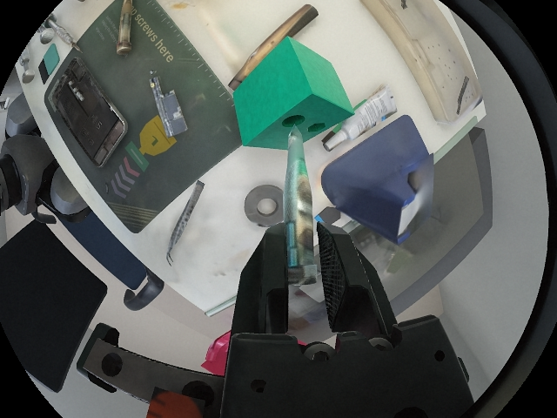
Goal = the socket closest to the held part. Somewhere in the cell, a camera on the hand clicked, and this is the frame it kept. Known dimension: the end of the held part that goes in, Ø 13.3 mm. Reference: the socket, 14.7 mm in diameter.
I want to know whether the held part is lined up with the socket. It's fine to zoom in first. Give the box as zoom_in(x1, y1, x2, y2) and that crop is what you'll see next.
zoom_in(250, 90, 360, 200)
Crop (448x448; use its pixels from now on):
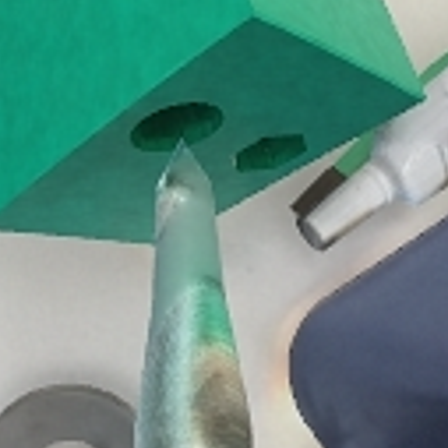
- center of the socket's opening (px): (177, 128)
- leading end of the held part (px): (181, 138)
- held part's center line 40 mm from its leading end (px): (192, 391)
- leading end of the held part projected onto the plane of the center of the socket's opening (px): (176, 122)
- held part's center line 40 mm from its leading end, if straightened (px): (255, 393)
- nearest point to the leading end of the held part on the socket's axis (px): (182, 144)

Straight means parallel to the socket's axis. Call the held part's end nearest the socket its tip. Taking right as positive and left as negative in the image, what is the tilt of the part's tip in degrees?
11.2°

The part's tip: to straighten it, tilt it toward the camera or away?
Toward, by 10.3°.
